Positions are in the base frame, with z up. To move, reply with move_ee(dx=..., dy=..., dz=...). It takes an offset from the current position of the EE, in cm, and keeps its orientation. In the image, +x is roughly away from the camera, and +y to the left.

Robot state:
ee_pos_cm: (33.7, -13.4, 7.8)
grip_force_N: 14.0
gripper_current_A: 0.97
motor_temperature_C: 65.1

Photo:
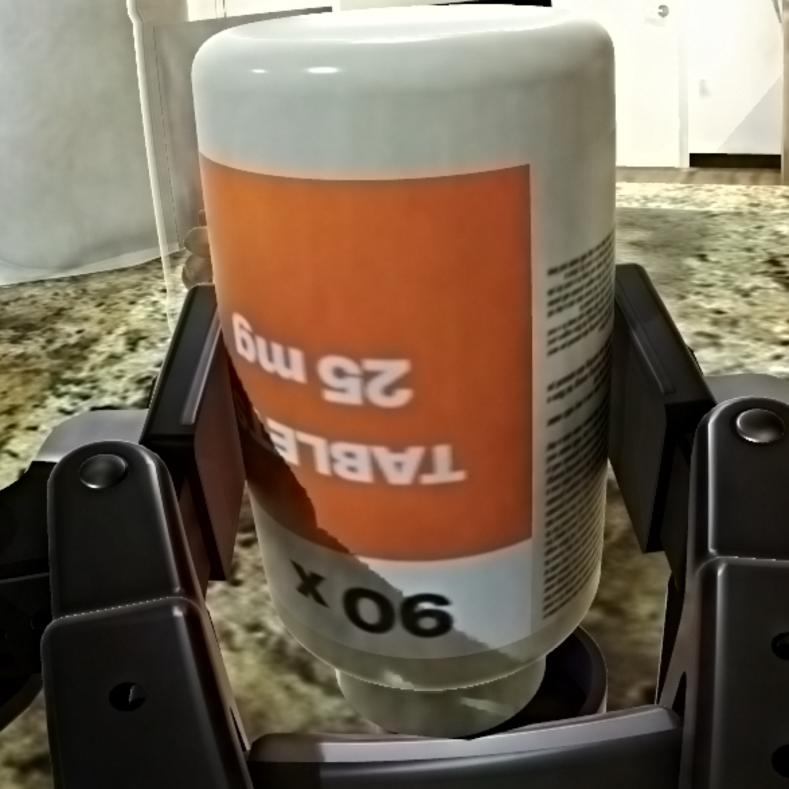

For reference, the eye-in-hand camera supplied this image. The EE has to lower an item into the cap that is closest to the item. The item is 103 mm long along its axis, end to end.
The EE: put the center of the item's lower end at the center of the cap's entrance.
move_ee(dx=-0.1, dy=-0.8, dz=-0.4)
